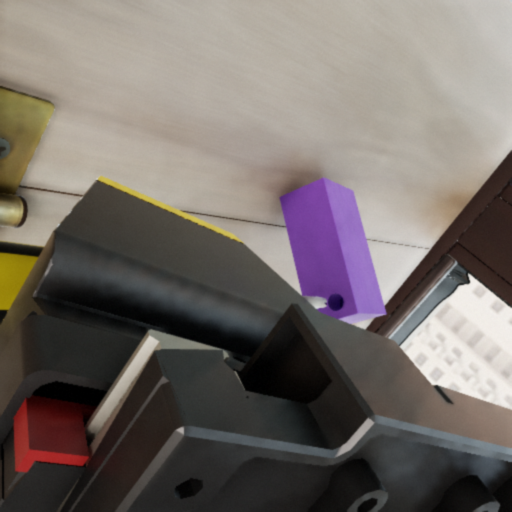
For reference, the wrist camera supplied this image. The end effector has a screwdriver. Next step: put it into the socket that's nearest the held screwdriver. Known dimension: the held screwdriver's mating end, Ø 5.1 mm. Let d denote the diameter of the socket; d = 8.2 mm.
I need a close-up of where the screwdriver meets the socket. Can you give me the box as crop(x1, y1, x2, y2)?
crop(290, 260, 390, 360)
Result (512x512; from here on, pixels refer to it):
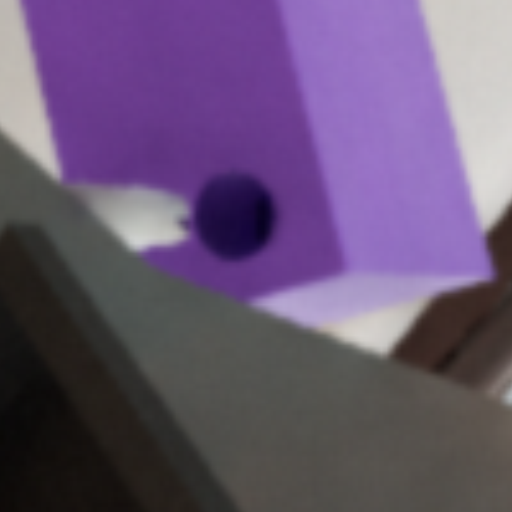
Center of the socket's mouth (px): (234, 215)
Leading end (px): (181, 219)
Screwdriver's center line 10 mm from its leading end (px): (129, 216)
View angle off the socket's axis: 26.6°
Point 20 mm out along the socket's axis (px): (129, 209)
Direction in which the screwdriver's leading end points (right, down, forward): [0.55, 0.10, 0.83]
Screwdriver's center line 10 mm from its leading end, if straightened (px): (127, 216)
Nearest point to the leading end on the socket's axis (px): (166, 211)
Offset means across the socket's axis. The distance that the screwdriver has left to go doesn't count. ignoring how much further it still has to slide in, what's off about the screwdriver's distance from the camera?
it's too close
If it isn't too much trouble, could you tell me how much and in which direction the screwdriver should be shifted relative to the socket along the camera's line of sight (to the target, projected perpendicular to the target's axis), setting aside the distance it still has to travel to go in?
1.5 mm away from the camera
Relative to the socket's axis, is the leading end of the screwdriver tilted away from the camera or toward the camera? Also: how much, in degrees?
Away, 1.1°
